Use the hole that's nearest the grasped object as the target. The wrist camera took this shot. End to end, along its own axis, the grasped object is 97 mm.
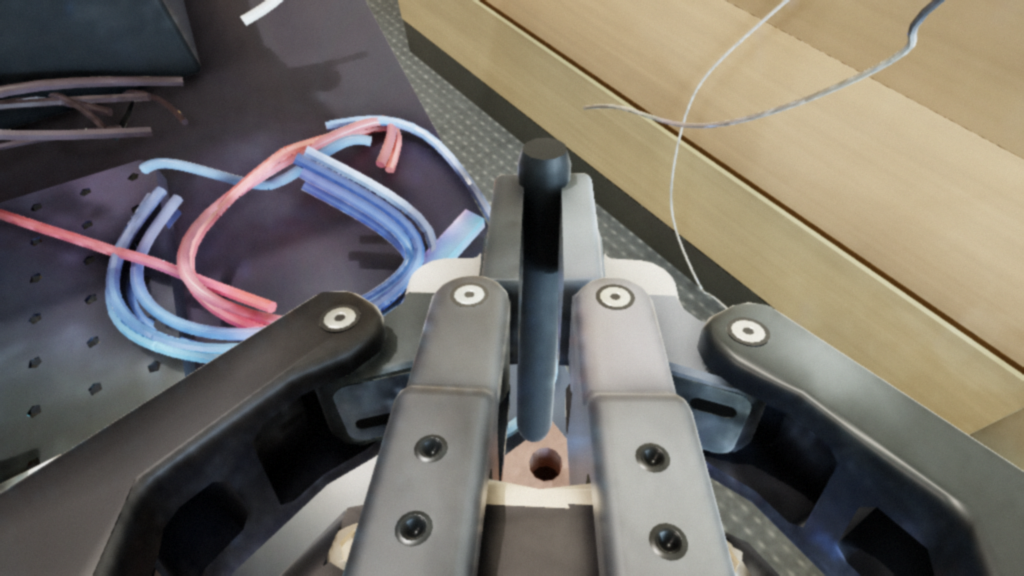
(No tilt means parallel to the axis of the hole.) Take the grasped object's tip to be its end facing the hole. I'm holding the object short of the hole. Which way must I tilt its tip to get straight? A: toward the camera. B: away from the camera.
B
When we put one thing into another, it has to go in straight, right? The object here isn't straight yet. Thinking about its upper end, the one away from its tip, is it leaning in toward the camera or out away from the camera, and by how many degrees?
Out away from the camera, 16 degrees.
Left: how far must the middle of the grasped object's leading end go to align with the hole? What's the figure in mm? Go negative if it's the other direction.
-4.1
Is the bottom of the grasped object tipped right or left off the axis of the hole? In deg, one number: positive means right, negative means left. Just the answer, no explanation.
-1
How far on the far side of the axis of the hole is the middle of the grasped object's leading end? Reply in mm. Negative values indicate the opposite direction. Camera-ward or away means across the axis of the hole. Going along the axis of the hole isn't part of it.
2.2
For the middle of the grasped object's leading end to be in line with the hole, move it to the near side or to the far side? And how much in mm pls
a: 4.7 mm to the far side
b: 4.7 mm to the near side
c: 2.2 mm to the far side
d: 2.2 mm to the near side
d
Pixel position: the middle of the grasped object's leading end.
(533, 429)
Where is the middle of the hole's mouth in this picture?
(545, 463)
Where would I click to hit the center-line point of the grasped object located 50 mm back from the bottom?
(538, 316)
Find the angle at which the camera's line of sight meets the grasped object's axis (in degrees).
34°
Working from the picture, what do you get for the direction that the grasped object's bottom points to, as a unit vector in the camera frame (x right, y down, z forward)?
[0.00, 0.74, 0.68]
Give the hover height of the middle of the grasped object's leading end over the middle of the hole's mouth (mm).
30.2 mm
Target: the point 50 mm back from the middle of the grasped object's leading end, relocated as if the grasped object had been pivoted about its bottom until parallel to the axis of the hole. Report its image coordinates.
(532, 362)
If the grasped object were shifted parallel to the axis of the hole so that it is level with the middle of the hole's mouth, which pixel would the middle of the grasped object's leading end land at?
(534, 457)
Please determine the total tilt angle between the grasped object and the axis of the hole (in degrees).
16°
